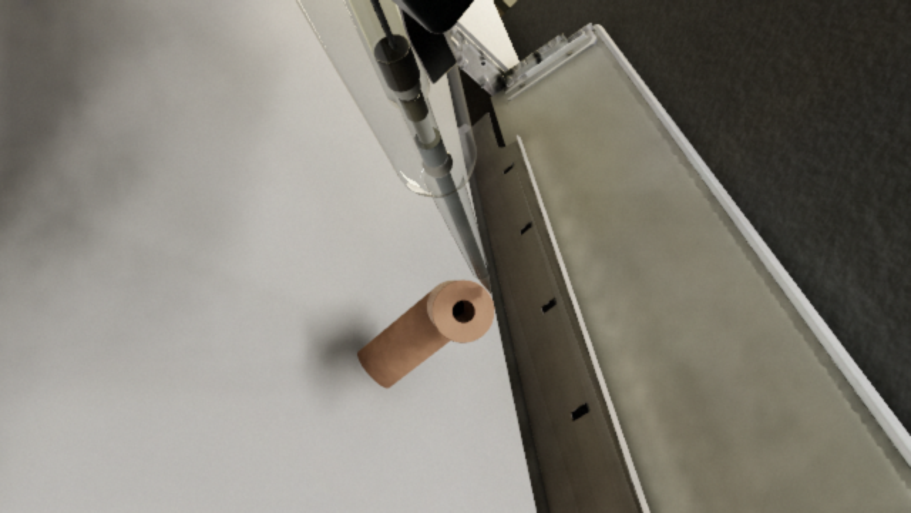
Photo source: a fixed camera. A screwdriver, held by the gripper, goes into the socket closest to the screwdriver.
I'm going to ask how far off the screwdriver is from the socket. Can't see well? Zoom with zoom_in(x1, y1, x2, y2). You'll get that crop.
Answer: zoom_in(390, 210, 540, 360)
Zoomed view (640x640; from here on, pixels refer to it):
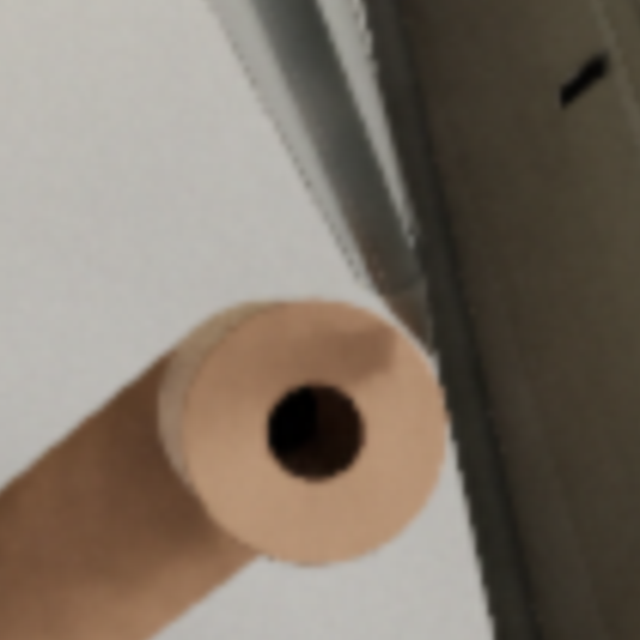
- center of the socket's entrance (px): (315, 432)
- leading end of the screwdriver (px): (422, 339)
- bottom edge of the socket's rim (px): (315, 481)
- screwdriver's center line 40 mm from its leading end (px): (314, 73)
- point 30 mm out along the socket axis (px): (375, 461)
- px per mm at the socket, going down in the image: 16.0
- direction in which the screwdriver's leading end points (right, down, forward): [0.18, 0.37, 0.91]
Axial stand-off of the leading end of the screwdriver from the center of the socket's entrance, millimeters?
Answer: Unclear from nearly end-on: about 0 to 7 mm. A side view would help.
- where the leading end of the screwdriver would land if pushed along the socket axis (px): (417, 338)
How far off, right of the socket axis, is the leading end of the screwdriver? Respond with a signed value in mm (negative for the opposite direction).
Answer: 6
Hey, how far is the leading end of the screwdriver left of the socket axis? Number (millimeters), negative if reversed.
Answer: -6
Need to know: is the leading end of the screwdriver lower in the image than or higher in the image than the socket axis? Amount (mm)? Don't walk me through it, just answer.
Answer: higher, 6 mm
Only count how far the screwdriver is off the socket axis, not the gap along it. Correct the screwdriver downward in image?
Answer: Yes
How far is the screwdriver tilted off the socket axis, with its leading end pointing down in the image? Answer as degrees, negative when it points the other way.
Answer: 19
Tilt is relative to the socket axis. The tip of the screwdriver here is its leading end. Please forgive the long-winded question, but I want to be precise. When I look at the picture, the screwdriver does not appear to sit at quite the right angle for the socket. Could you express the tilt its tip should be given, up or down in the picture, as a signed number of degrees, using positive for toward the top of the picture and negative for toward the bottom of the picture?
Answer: +19°
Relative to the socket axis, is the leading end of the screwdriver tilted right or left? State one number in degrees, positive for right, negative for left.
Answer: 15
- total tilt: 25 degrees
